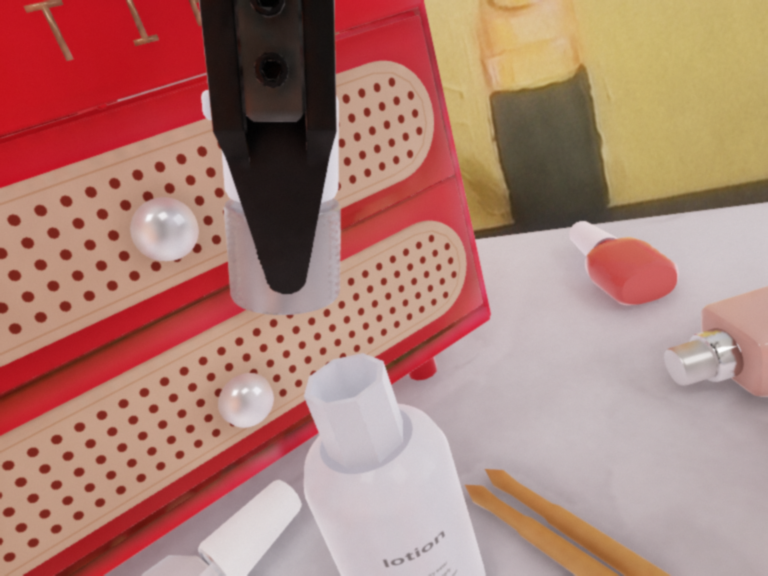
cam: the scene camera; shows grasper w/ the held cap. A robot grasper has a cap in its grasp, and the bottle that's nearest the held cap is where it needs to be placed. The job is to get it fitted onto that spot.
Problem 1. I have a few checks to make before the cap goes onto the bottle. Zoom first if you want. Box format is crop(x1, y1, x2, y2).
crop(150, 210, 430, 490)
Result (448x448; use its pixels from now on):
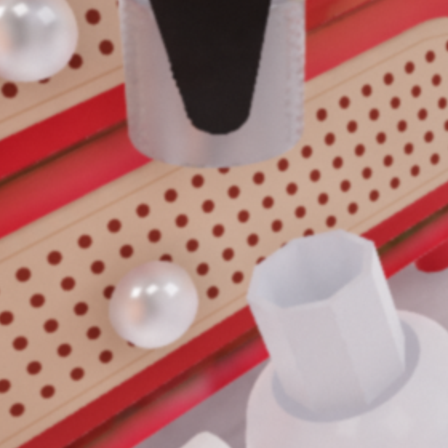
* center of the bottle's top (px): [310, 269]
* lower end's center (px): [218, 134]
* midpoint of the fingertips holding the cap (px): [220, 101]
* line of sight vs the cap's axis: 67°
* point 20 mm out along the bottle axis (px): [267, 153]
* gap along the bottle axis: 21.4 mm
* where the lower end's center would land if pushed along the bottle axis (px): [264, 253]
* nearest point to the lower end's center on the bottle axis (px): [264, 144]

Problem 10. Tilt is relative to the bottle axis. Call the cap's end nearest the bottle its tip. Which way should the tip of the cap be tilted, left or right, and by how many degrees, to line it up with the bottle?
Right, 18 degrees

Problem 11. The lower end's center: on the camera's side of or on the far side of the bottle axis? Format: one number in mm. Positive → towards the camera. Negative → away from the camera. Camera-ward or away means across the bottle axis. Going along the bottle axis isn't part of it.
-9.2
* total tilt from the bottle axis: 18°
